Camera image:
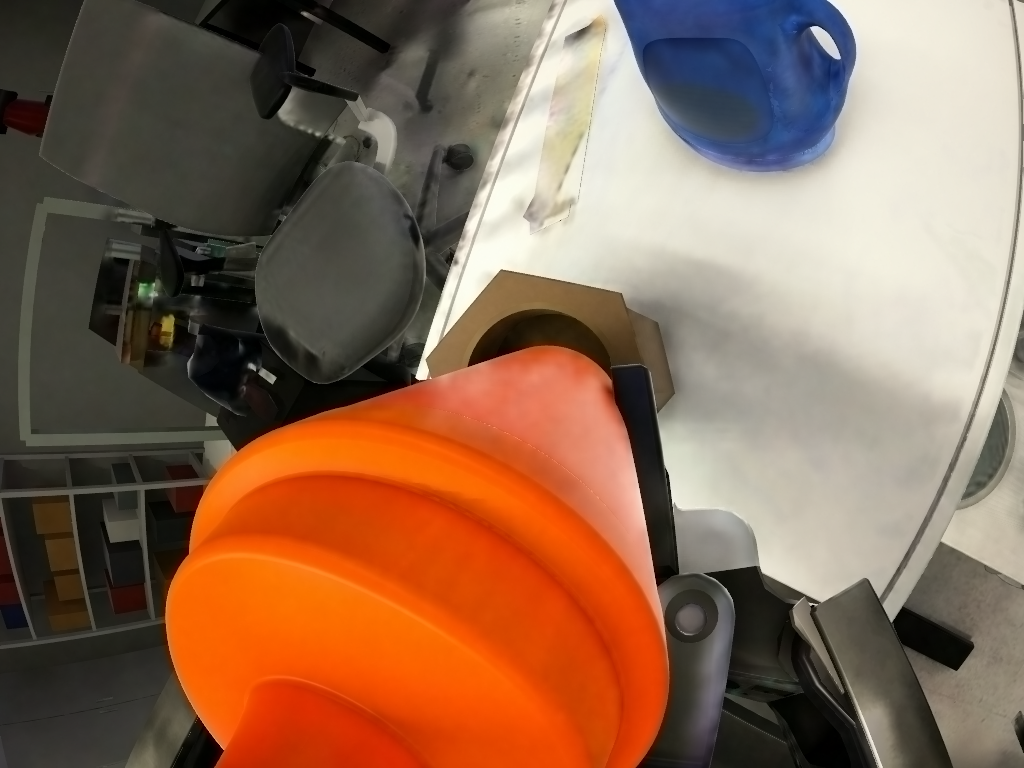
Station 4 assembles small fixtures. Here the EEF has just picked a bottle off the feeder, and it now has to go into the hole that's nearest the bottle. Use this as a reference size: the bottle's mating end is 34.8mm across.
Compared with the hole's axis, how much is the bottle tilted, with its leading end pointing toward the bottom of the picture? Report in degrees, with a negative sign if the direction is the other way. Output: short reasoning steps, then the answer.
Leading end at (548, 420)
50 mm back along its center line: (503, 496)
If it were straight, that would be at (505, 490)
The difference has a component of 6.2 px toward the bottom of the picture
At about 7.17 px/mm, that's 6.2 / 7.17 = 0.9 mm
Its back end leans asin(0.9 / 50) = 1° that way, so its leading end points toward the top of the picture
So: -1
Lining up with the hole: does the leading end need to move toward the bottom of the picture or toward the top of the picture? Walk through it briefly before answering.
Leading end at (548, 420), hole at (538, 385)
Gap along the axis ≈ 6.5 mm
Pushed straight in, it lands at (551, 415)
Its miss has a component of 30.0 px toward the bottom of the picture
Scale that way ≈ 4.05 px/mm
Offset = 30.0 / 4.05 = 7.4 mm
So: up
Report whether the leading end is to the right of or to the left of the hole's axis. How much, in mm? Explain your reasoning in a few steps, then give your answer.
Leading end at (548, 420), hole at (538, 385)
Gap along the axis ≈ 6.5 mm
Pushed straight in, it lands at (551, 415)
Its miss has a component of 12.7 px to the right
Scale that way ≈ 4.06 px/mm
Offset = 12.7 / 4.06 = 3.1 mm
So: 3.1 mm right
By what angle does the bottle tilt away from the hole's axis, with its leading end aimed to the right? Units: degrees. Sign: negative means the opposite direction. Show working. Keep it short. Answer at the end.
Leading end at (548, 420)
50 mm back along its center line: (503, 496)
If it were straight, that would be at (505, 490)
The difference has a component of 1.7 px to the left
At about 7.54 px/mm, that's 1.7 / 7.54 = 0.2 mm
Its back end leans asin(0.2 / 50) = 0° that way
So: 0
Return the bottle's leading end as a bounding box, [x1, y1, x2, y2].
[476, 345, 623, 490]
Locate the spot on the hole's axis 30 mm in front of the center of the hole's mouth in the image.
(517, 403)
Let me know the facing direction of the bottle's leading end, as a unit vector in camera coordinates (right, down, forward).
[0.19, -0.12, 0.97]
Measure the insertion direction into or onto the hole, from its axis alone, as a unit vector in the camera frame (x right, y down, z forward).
[0.18, -0.11, 0.98]
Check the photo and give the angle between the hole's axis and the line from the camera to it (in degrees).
10
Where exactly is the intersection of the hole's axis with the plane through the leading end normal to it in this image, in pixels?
(535, 388)
